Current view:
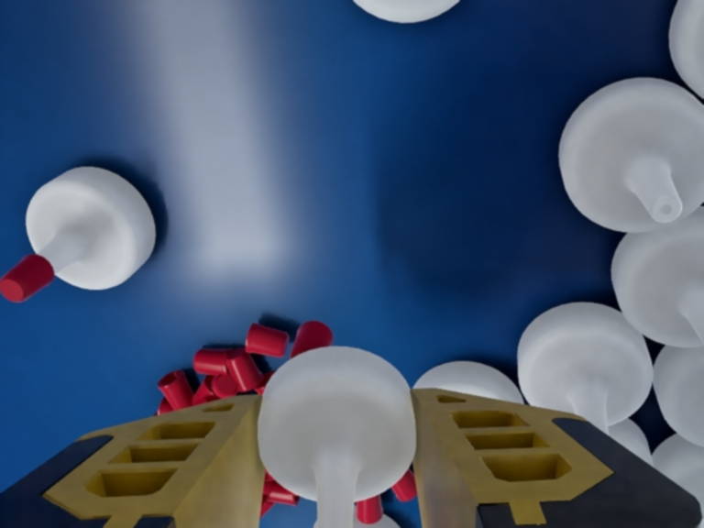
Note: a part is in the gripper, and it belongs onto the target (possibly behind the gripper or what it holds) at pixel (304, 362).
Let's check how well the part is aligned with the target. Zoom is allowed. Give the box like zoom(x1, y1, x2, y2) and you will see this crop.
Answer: zoom(250, 318, 460, 528)
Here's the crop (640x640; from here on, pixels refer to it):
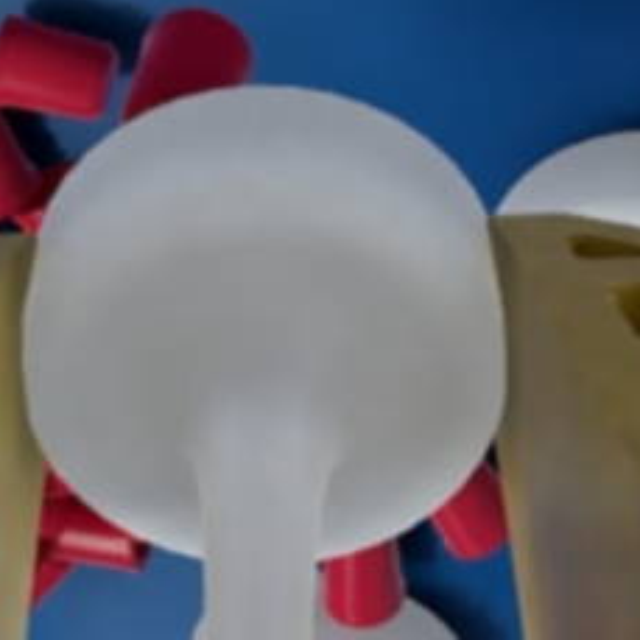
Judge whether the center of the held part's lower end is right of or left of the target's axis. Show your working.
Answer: Leading end at (266, 280), target at (164, 134)
Gap along the axis ≈ 6.1 mm
Pushed straight on, it lands at (284, 227)
Its miss has a component of 145.7 px right
Scale that way ≈ 14.03 px/mm
Offset = 145.7 / 14.03 = 10.4 mm
So: Right
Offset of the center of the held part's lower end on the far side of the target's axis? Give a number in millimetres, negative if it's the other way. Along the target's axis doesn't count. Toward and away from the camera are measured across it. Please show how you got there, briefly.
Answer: Leading end at (266, 280), target at (164, 134)
Gap along the axis ≈ 6.1 mm
Pushed straight on, it lands at (284, 227)
Its miss has a component of 41.9 px farther from the camera
Scale that way ≈ 11.16 px/mm
Offset = 41.9 / 11.16 = 3.8 mm
So: 3.8
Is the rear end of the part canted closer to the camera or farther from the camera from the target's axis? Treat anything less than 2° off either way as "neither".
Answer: Closer
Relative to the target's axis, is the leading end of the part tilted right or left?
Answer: Left
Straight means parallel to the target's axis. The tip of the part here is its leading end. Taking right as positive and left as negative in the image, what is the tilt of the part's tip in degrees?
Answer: -11°
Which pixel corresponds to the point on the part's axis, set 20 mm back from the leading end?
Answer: (261, 487)
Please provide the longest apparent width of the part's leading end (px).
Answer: 466
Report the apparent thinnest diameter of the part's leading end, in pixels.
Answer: 374
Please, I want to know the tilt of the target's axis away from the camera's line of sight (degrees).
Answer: 38
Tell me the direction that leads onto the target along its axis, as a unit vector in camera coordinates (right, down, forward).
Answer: [0.19, -0.44, 0.88]
